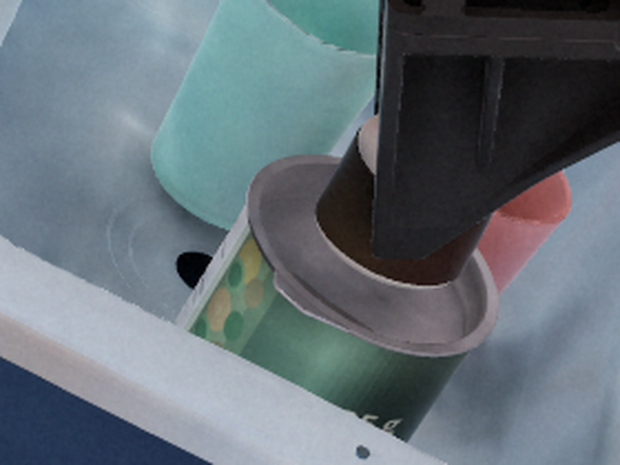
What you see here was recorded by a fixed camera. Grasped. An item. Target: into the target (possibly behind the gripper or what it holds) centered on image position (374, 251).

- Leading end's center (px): (382, 251)
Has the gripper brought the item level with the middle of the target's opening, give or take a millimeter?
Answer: Yes
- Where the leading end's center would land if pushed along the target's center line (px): (380, 254)
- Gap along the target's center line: 0.9 mm
